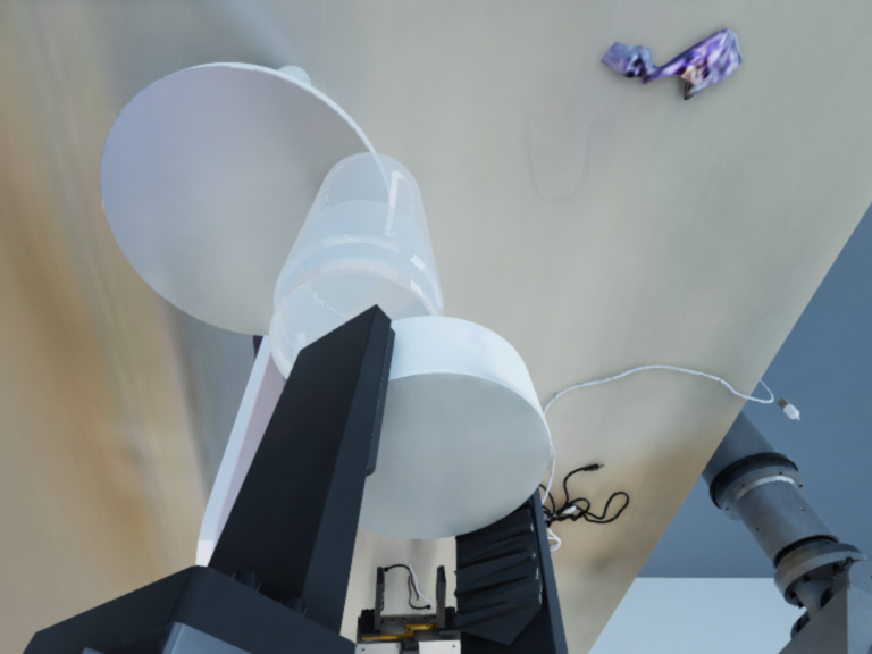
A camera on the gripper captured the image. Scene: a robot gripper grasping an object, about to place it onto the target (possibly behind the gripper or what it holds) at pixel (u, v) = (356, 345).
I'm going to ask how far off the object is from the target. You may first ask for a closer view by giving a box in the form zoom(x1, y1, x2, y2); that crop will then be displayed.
zoom(100, 100, 620, 620)
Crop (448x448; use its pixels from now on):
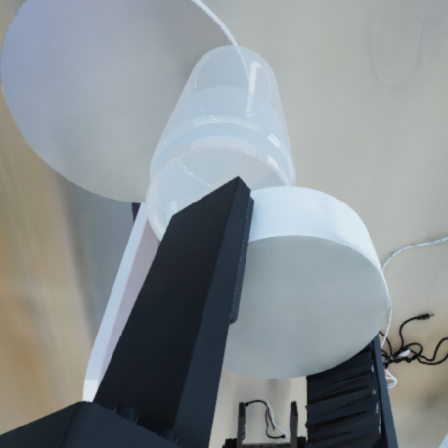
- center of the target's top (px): (221, 211)
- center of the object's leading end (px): (281, 262)
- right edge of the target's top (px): (294, 212)
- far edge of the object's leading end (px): (277, 324)
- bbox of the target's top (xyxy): [145, 146, 293, 266]
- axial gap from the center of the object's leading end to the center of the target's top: 32.8 mm
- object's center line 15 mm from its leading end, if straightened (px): (283, 291)
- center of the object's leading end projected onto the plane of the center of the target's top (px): (277, 212)
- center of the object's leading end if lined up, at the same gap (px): (215, 262)
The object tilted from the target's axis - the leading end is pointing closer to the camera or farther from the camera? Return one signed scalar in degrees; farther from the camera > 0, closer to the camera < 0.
1
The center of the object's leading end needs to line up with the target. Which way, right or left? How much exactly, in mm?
24.7 mm left
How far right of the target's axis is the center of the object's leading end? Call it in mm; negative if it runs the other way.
24.7
